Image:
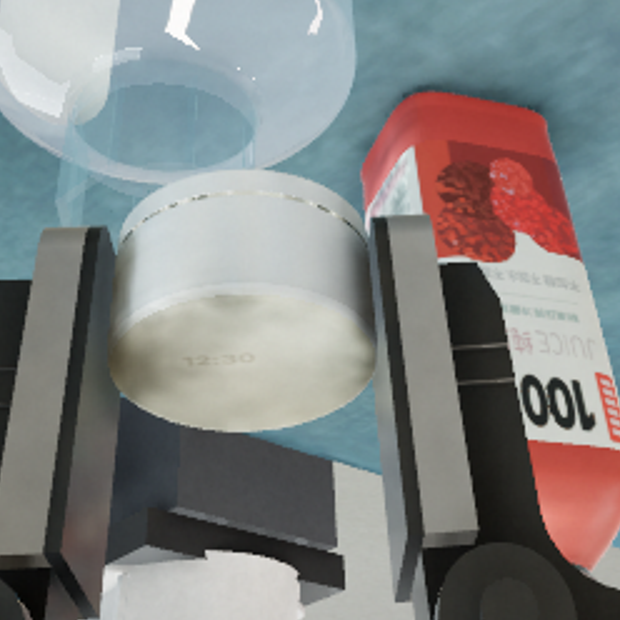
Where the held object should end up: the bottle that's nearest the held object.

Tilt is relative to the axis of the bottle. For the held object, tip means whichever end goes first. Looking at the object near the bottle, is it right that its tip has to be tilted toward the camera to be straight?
Yes

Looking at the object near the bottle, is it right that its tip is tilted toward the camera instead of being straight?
No

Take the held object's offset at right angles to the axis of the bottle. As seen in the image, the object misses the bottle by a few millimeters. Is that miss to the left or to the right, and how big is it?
To the right, 11.1 mm
